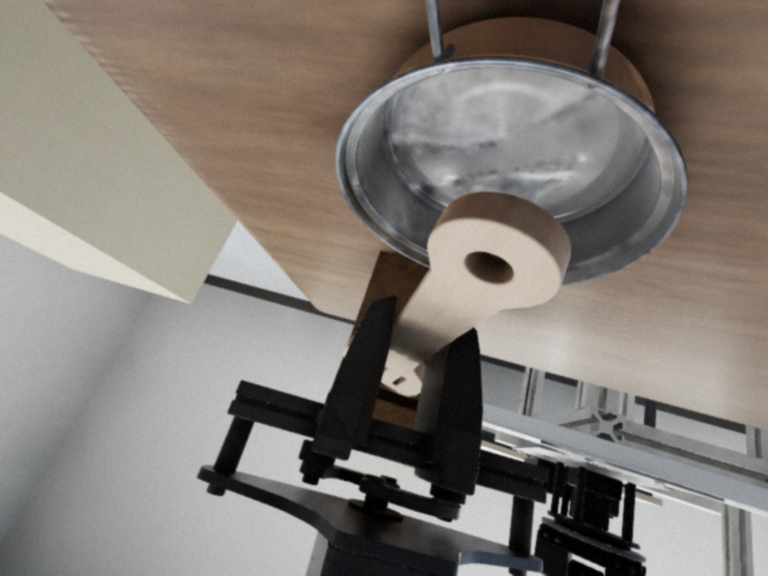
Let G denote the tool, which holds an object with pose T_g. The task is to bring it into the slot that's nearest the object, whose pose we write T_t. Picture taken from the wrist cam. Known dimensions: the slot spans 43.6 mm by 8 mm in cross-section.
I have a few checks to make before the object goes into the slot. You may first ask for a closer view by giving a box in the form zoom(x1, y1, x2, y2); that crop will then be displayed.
zoom(270, 220, 500, 450)
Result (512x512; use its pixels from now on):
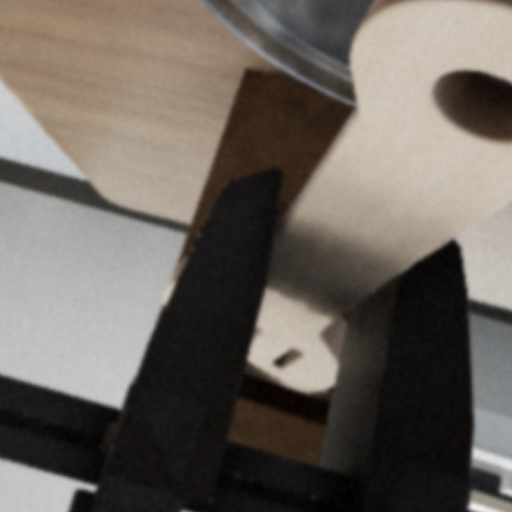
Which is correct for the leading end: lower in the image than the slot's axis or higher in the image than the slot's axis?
higher
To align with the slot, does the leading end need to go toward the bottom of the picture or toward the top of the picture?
down
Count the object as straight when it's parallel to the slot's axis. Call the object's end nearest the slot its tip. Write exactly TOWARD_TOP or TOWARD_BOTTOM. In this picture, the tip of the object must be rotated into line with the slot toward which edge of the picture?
TOWARD_TOP
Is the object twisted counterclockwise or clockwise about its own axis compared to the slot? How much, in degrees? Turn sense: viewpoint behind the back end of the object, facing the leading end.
clockwise, 11°
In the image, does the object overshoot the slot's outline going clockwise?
Yes.
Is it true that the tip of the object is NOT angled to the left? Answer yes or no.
no
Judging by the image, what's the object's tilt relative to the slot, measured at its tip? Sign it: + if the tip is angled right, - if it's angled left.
-4°
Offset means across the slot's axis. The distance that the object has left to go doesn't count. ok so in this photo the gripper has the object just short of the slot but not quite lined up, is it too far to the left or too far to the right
too far to the left
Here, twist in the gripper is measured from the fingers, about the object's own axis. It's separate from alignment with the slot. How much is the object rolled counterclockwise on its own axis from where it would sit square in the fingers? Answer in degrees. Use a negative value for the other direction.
-13
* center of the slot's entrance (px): [264, 387]
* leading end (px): [238, 340]
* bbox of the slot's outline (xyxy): [175, 344, 352, 432]
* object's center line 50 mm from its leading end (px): [280, 298]
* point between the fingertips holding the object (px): [328, 231]
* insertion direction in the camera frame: [-0.10, 0.34, 0.94]
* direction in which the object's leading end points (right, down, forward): [-0.17, 0.37, 0.91]
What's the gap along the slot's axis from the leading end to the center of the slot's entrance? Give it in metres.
Unclear when looking along the axis: about 0.0000 to 0.0170 m. A look from the side would settle it.
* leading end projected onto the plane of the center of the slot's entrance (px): [237, 342]
